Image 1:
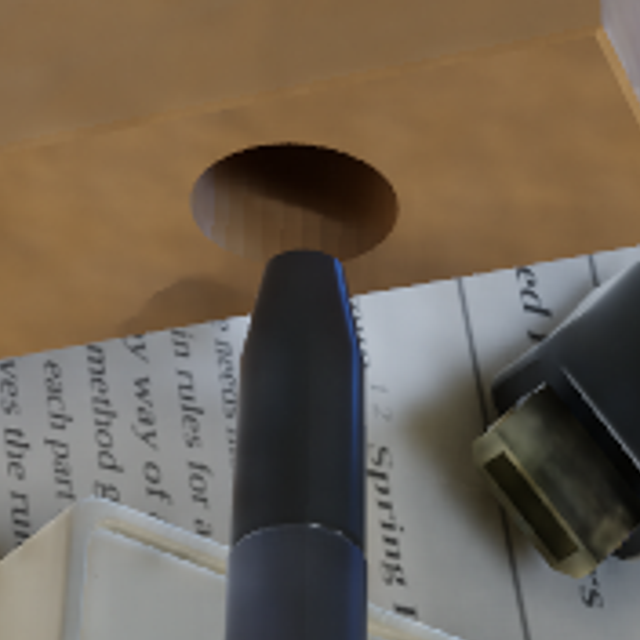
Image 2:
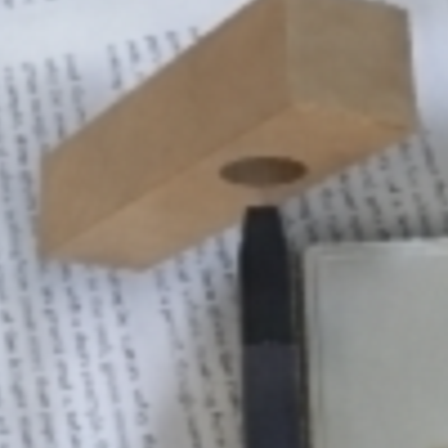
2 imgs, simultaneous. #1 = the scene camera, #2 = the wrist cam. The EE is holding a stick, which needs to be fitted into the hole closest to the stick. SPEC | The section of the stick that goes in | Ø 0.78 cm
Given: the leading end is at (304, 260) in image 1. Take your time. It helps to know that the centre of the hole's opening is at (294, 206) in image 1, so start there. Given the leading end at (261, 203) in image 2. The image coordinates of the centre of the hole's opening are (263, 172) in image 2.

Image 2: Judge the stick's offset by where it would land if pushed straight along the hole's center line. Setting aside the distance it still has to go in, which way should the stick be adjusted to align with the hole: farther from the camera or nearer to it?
Farther
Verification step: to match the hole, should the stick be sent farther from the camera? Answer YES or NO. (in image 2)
YES
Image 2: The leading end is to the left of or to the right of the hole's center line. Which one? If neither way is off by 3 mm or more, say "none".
none
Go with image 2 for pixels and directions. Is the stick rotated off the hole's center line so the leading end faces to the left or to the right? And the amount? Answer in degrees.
Left, 0.6°
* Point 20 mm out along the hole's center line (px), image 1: (283, 472)
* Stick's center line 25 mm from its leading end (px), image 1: (296, 610)
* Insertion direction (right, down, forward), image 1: [0.09, -0.77, 0.64]
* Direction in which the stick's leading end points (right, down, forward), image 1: [0.08, -0.77, 0.63]
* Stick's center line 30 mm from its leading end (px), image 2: (271, 410)
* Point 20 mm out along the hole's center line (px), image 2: (268, 303)
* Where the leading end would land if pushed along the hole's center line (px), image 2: (260, 167)
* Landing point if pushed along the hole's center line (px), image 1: (307, 189)
